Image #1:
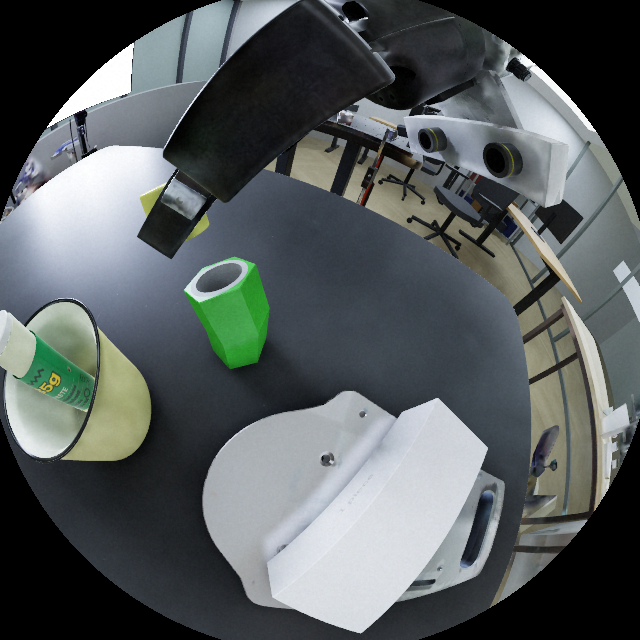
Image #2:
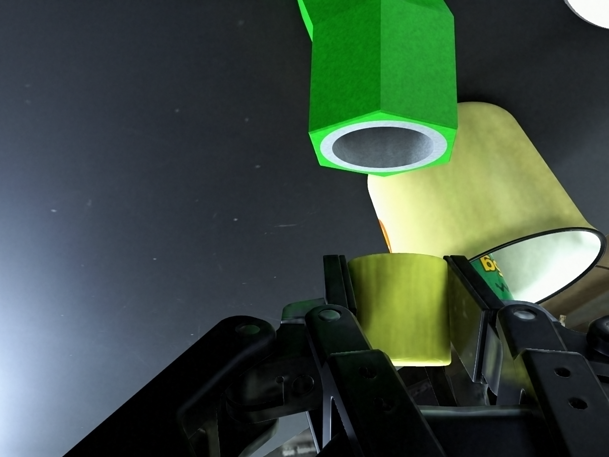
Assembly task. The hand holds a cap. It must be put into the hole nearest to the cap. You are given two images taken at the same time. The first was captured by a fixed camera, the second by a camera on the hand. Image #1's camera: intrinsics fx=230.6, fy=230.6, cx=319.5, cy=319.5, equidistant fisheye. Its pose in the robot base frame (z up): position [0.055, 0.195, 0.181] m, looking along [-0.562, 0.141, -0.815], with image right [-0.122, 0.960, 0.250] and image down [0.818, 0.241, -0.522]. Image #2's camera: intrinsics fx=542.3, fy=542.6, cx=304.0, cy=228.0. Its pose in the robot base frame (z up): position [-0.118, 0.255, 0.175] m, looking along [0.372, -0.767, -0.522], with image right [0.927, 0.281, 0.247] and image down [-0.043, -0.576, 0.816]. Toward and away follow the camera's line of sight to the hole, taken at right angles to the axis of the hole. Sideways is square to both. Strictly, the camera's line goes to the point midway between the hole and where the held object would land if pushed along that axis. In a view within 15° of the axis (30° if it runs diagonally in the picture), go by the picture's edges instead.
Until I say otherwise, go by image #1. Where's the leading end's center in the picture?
(183, 234)
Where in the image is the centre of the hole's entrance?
(218, 276)
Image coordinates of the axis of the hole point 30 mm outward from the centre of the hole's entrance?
(201, 232)
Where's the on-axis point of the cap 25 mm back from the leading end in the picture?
(168, 191)
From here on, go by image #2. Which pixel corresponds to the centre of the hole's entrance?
(382, 149)
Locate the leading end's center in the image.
(396, 264)
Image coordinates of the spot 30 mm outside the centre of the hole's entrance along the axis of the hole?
(382, 243)
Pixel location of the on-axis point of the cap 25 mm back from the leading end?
(398, 347)
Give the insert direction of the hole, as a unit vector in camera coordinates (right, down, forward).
[0.04, -0.96, 0.26]
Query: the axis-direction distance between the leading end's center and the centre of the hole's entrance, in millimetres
34 mm
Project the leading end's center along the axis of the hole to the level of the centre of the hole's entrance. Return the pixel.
(395, 160)
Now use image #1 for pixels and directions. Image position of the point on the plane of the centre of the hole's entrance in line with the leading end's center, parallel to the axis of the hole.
(205, 284)
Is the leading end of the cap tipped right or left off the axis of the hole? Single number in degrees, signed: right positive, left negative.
0
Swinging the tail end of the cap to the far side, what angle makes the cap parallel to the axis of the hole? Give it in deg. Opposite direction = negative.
1
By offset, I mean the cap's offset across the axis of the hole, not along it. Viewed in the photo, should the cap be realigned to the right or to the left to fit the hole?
Right
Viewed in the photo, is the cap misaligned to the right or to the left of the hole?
Left
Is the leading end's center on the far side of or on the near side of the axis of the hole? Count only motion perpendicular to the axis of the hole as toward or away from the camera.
near side
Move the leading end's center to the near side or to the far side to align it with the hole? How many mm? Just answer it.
far side, 2 mm
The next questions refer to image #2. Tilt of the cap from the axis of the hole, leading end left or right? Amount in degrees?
left, 1 degree
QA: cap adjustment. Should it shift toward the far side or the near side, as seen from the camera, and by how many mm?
Near side, 9 mm
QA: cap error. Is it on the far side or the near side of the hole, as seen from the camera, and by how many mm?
Far side, 9 mm
